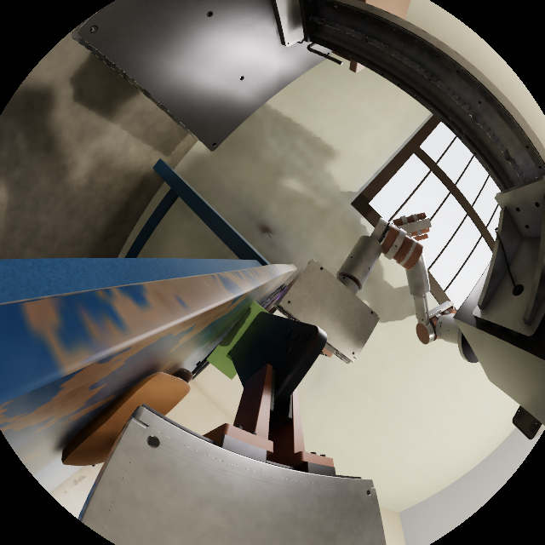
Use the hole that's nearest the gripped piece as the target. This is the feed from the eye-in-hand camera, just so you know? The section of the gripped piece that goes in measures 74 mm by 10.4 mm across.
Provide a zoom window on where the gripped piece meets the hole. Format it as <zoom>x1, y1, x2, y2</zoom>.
<zoom>200, 280, 330, 410</zoom>
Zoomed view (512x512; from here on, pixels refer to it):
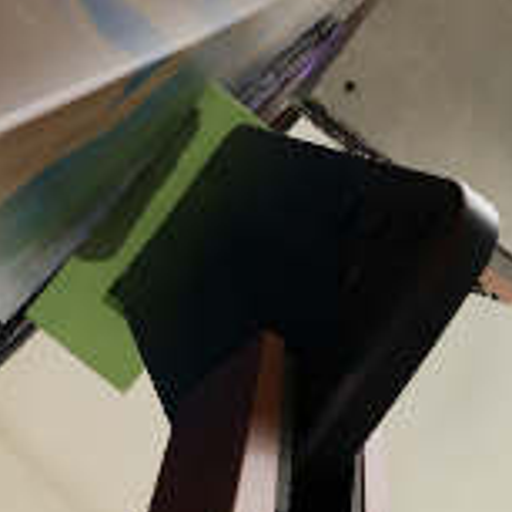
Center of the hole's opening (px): (174, 231)
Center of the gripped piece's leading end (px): (185, 213)
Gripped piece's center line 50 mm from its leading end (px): (216, 242)
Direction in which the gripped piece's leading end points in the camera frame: [-0.29, 0.10, 0.95]
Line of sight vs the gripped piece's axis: 14 deg
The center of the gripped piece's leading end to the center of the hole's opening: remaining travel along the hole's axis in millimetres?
Hard to tell when looking along the axis: about 9 to 42 mm. A side view would help.
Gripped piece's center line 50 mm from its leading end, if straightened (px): (189, 215)
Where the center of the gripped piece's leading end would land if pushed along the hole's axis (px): (184, 212)
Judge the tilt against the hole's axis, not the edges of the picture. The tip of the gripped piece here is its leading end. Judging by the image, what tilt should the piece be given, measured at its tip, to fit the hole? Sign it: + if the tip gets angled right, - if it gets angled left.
9°
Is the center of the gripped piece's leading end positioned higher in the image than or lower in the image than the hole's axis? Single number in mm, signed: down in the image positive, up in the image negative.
-6.8
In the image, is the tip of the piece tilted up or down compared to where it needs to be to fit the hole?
up
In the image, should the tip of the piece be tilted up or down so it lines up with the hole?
down
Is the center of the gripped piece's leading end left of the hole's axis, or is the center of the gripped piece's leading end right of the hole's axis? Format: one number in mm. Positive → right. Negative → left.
3.5
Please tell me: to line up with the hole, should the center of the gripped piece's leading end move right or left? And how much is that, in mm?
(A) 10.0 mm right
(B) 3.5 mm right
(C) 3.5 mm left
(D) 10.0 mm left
C
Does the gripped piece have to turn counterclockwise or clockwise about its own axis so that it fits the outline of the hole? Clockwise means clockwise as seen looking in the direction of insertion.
Clockwise
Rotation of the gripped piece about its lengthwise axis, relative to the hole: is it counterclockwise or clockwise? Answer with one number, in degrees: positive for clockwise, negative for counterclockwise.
-3
